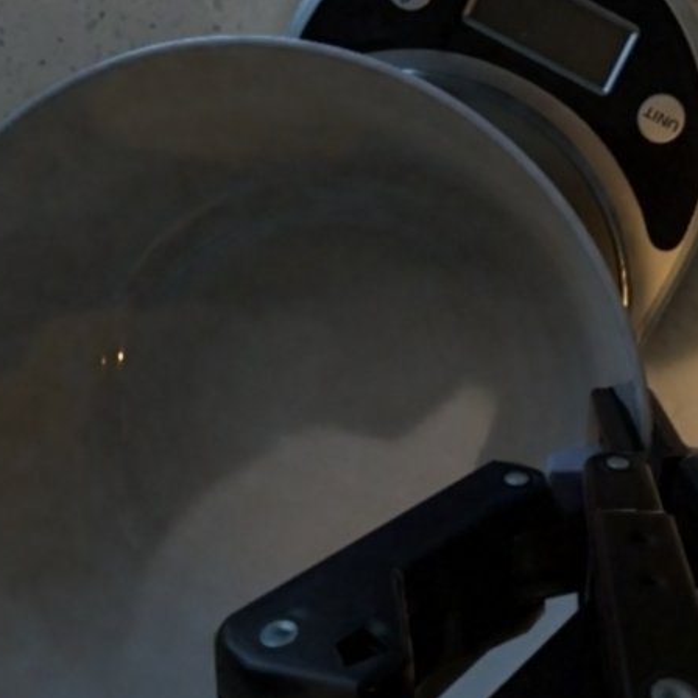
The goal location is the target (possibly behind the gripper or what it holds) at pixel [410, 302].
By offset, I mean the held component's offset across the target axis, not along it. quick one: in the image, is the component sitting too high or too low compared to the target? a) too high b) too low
b
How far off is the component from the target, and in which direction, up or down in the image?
30.0 mm down
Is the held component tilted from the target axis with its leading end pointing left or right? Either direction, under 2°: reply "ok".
ok
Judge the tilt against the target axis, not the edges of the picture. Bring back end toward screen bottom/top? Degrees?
Toward screen bottom, 10°
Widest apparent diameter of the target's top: 441 px
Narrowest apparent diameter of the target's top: 422 px
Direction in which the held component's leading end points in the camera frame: [0.09, -0.07, 0.99]
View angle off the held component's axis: 20°
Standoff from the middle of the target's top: 17.7 mm
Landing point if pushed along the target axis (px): (355, 389)
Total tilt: 10°
